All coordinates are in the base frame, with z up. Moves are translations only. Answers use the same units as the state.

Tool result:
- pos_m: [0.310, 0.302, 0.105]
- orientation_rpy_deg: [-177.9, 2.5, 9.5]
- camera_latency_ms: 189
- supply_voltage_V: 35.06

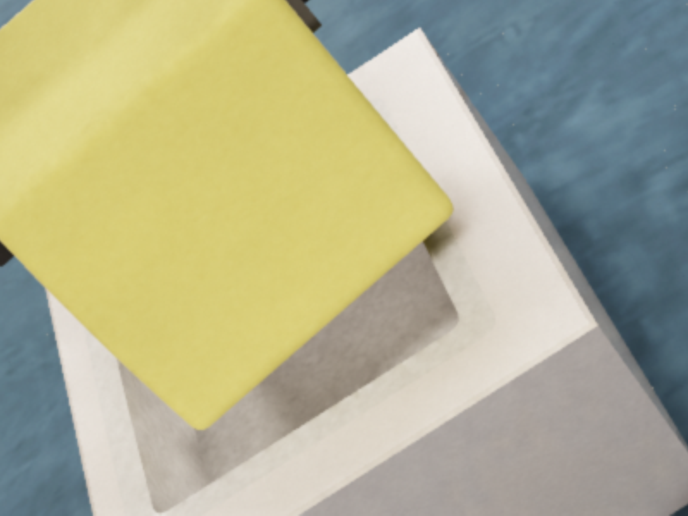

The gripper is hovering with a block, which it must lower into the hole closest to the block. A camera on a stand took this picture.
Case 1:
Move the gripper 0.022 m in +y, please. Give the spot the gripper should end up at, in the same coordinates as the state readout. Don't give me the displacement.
[0.310, 0.324, 0.105]

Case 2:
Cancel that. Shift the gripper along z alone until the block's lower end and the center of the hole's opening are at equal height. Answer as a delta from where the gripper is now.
[0.000, 0.000, -0.005]
